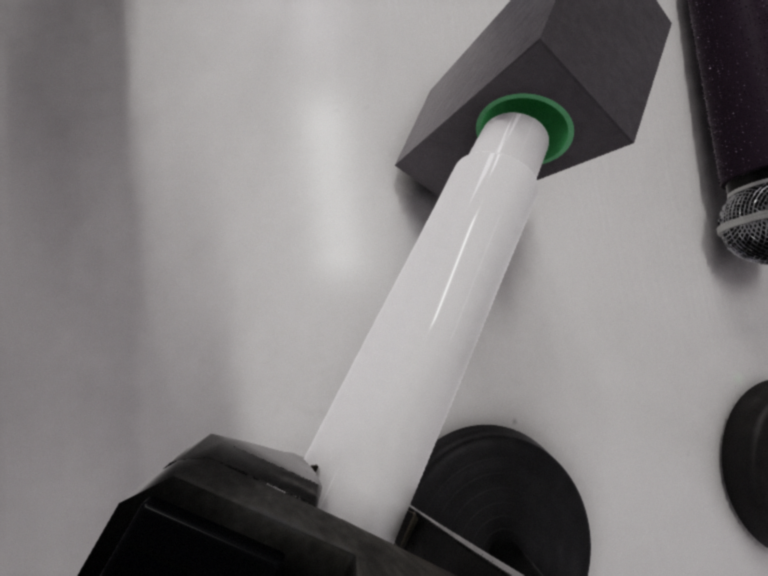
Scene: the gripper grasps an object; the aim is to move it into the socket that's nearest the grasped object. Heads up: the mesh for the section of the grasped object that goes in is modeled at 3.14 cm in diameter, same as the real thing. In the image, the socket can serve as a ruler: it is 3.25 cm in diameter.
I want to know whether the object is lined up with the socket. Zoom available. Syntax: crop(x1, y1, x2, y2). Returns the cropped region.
crop(300, 0, 730, 430)
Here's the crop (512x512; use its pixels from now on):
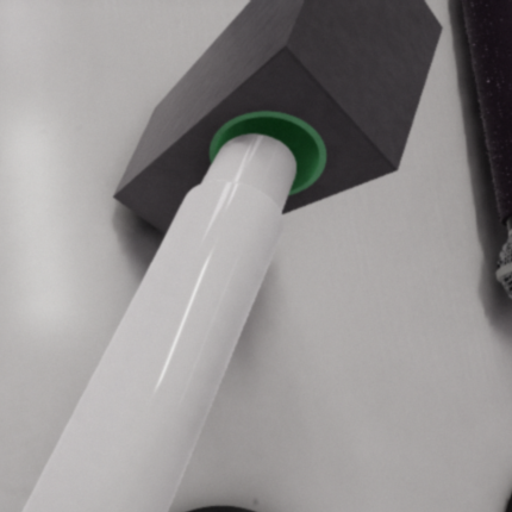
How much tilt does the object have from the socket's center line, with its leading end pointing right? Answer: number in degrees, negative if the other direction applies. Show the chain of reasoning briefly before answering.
Leading end at (255, 165)
50 mm back along its center line: (194, 297)
If it were straight, that would be at (200, 302)
The difference has a component of 7.9 px left
At about 3.45 px/mm, that's 7.9 / 3.45 = 2.3 mm
Its tail end leans asin(2.3 / 50) = 3° that way, so its leading end points right
So: +3
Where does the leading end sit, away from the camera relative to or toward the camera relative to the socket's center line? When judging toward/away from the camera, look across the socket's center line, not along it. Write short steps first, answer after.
Leading end at (255, 165), socket at (263, 159)
Gap along the axis ≈ 4.4 mm
Pushed straight in, it lands at (259, 154)
Its miss has a component of 4.6 px toward the camera
Scale that way ≈ 2.43 px/mm
Offset = 4.6 / 2.43 = 1.9 mm
So: toward
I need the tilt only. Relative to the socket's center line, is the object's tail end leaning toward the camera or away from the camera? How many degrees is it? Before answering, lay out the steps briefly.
If it were straight, the object would be seen about 49° from end-on
It's seen about 47° from end-on
Its tail end leans 49 - 47 = 2° toward the camera, so its leading end points away from the camera
So: 2° toward
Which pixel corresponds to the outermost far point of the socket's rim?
(250, 191)
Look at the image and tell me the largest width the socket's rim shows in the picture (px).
105
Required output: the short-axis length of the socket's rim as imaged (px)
77
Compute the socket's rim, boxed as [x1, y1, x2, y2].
[214, 116, 319, 194]
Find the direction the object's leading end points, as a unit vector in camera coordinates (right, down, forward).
[0.45, -0.87, 0.20]
